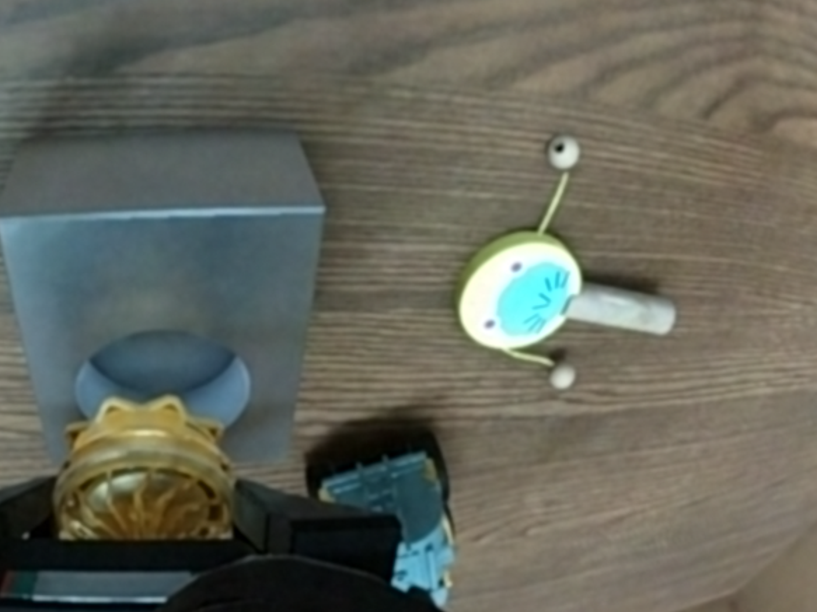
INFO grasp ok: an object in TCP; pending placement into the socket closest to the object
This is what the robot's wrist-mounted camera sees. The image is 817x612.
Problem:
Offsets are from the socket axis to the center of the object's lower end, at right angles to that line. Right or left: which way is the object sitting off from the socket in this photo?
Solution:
left
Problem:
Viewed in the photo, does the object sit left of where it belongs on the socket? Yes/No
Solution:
Yes
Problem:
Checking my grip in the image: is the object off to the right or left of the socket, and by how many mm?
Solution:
Left, 5.5 mm
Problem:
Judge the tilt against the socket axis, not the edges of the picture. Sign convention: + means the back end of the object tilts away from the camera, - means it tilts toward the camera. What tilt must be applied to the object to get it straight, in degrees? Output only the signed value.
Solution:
+5.2
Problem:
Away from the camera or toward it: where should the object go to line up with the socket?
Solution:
Toward it
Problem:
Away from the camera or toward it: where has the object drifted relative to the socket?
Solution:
Away from it
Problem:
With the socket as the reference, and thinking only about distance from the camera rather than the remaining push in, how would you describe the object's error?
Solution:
Further from the camera than the target
